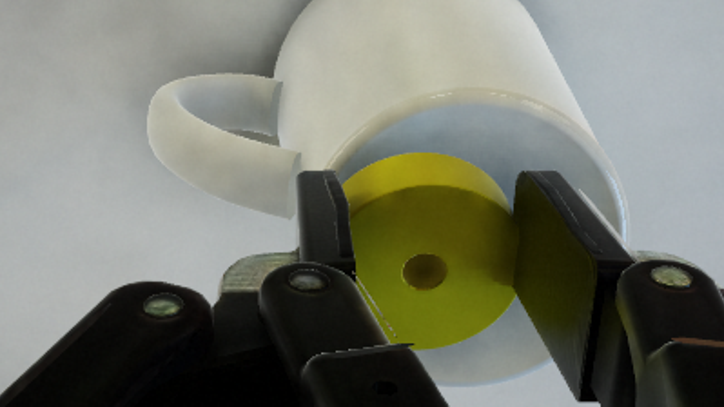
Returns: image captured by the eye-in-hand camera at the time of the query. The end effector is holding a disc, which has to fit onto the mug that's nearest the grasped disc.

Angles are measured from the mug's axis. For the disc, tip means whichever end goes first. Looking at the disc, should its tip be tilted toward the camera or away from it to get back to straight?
away
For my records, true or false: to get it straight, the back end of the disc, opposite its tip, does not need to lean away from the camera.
True
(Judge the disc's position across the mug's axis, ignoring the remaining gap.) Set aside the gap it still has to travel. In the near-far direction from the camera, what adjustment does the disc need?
Move it farther from the camera.
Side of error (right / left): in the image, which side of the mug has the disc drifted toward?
Left
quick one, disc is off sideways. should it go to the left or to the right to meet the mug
to the right
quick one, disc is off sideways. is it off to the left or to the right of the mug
to the left
